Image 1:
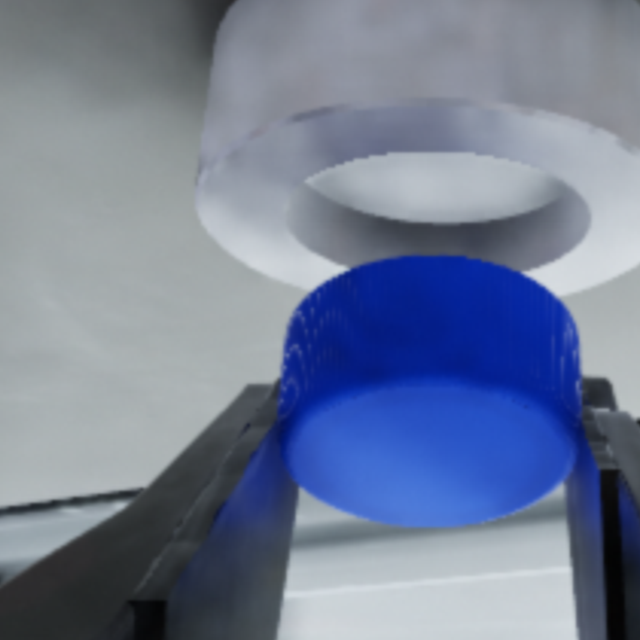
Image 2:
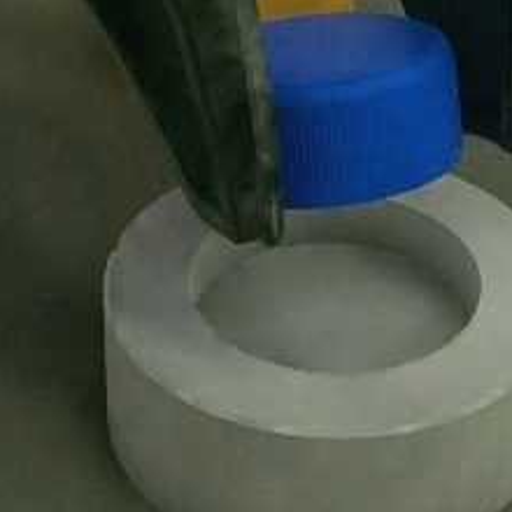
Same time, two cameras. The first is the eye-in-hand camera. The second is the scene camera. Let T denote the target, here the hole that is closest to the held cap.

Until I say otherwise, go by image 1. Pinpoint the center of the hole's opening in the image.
(438, 223)

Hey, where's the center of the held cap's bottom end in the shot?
(433, 347)

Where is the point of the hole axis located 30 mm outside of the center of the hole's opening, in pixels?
(430, 489)

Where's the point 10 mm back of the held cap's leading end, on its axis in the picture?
(430, 430)

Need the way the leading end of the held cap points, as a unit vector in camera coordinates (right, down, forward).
[-0.03, -0.70, 0.71]

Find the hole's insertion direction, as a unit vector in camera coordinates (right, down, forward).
[-0.01, -0.87, 0.50]

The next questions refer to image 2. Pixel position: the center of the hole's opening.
(335, 277)

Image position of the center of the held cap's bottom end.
(329, 157)

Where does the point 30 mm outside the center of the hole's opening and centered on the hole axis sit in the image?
(346, 62)

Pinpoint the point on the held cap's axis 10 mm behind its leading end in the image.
(321, 75)

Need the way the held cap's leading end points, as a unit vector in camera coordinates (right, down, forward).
[0.06, 0.94, 0.33]

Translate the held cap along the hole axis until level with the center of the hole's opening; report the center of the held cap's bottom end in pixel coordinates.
(324, 265)

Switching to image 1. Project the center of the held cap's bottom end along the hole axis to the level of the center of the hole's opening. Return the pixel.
(437, 213)

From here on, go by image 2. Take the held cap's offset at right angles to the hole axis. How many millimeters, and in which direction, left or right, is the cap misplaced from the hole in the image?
1.4 mm, left

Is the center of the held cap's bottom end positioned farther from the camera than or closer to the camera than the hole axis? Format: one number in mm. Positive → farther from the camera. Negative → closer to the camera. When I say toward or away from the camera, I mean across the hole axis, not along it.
+2.1

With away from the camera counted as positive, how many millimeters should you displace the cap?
-2.1 mm

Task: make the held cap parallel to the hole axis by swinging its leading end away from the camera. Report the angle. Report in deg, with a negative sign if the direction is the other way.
+14

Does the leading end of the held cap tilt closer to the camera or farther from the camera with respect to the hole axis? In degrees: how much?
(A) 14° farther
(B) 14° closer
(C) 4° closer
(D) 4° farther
B

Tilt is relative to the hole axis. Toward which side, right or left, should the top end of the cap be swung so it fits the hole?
right
